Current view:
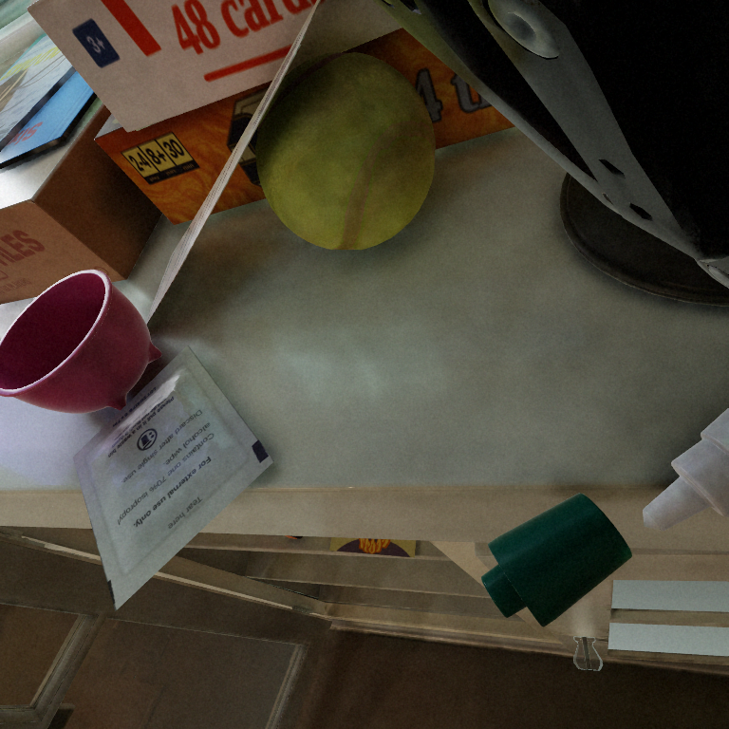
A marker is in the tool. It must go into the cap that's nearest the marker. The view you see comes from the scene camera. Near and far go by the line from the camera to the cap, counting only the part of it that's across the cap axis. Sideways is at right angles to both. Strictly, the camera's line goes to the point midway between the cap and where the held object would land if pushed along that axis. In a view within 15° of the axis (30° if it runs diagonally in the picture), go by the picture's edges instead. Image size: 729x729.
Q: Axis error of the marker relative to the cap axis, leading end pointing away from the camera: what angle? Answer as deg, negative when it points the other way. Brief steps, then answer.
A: Leading end at (643, 526)
10 mm back along its center line: (687, 496)
If it were straight, that would be at (686, 498)
The difference has a component of 3.6 px toward the camera
At about 1.58 px/mm, that's 3.6 / 1.58 = 2.3 mm
Its back end leans asin(2.3 / 10) = 13° that way, so its leading end points away from the camera
Answer: +13
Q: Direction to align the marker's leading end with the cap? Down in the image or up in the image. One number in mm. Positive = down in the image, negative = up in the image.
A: -4.2
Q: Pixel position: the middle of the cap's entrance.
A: (605, 523)
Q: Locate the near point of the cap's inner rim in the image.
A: (609, 519)
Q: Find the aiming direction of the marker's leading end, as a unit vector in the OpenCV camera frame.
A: [-0.72, 0.66, 0.22]
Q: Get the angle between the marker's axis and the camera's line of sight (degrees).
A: 89°
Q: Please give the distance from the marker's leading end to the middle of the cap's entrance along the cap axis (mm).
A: 5.2 mm
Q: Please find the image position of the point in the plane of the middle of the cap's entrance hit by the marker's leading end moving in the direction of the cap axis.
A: (622, 540)
